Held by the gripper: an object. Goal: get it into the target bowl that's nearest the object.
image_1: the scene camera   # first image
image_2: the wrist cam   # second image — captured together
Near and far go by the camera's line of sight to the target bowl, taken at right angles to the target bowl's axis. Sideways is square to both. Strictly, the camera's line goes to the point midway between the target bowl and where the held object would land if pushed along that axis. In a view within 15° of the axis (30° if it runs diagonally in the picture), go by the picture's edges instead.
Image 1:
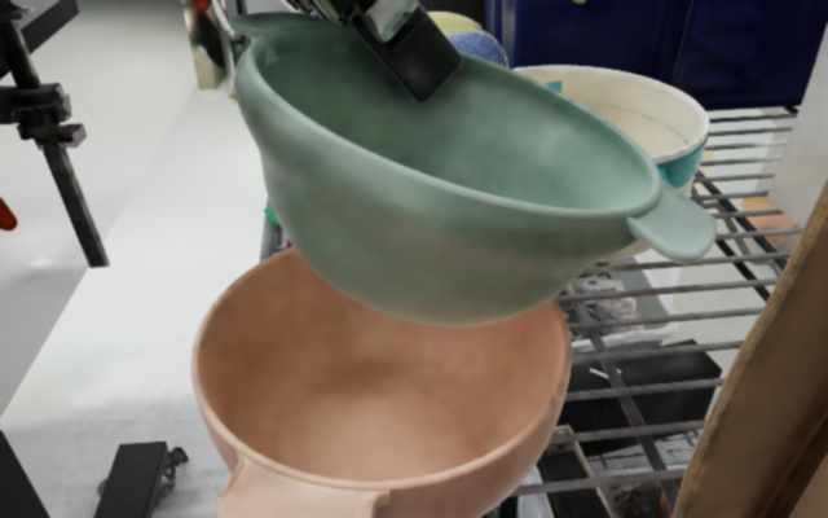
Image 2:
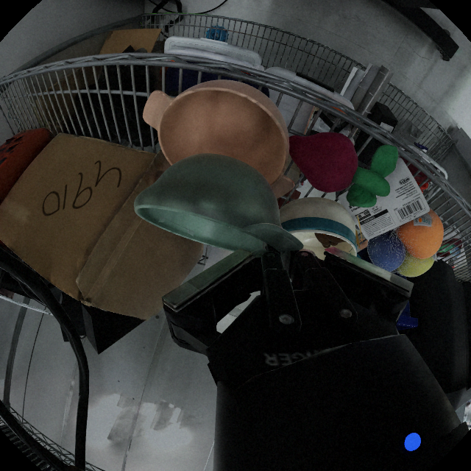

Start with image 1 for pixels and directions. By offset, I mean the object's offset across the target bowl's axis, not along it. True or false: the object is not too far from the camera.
False
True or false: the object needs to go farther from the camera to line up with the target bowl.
False
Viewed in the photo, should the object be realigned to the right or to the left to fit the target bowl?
Left
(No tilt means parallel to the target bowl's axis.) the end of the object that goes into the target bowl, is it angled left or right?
left
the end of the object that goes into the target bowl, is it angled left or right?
left
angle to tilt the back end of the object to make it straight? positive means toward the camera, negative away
+3.1°
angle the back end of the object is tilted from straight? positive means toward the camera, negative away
-3.1°
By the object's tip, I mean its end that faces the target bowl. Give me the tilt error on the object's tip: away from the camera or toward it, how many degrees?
Toward the camera, 3.1°
